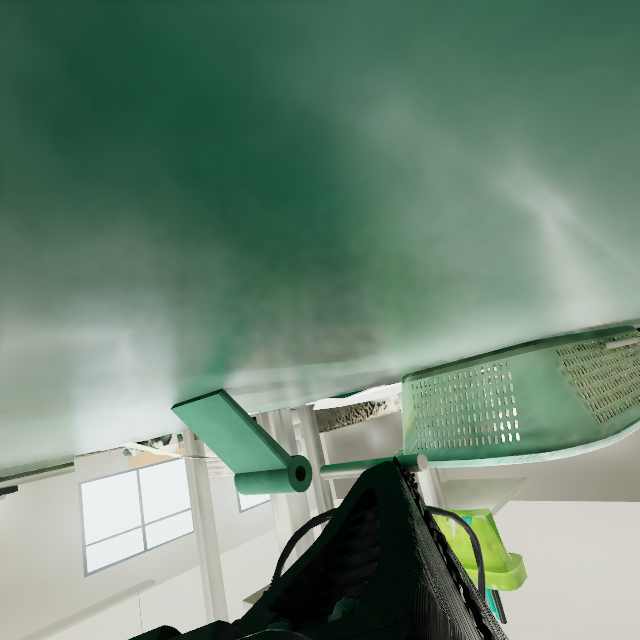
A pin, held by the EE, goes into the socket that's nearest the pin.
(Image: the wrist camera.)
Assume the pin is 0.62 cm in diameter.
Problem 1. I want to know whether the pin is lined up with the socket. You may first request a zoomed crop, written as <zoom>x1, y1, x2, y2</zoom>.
<zoom>290, 420, 390, 520</zoom>
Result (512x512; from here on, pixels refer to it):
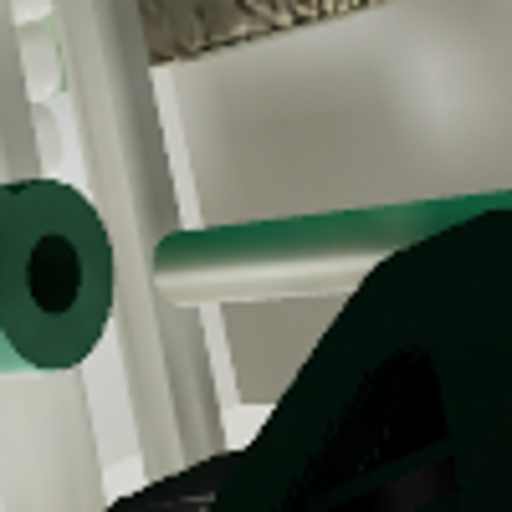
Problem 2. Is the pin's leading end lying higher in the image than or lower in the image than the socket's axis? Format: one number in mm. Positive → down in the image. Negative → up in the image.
0.5
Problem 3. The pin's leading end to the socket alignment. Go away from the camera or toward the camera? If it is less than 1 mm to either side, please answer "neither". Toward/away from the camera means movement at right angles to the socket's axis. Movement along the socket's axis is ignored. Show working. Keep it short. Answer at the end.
Leading end at (174, 268), socket at (54, 273)
Gap along the axis ≈ 9.4 mm
Pushed straight in, it lands at (97, 275)
Its miss has a component of 43.2 px away from the camera
Scale that way ≈ 7.61 px/mm
Offset = 43.2 / 7.61 = 5.7 mm
=> toward
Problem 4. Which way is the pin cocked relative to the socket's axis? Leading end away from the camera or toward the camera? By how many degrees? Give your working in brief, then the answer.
If it were straight, the pin would be seen about 49° from end-on
It's seen about 41° from end-on
Its back end leans 49 - 41 = 8° toward the camera, so its leading end points away from the camera
=> 8 degrees away
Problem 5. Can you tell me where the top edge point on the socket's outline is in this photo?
(51, 232)
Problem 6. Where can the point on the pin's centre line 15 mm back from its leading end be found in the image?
(290, 256)
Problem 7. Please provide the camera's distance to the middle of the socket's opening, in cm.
19.0 cm
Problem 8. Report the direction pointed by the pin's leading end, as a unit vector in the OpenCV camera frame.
[-0.65, 0.34, 0.68]
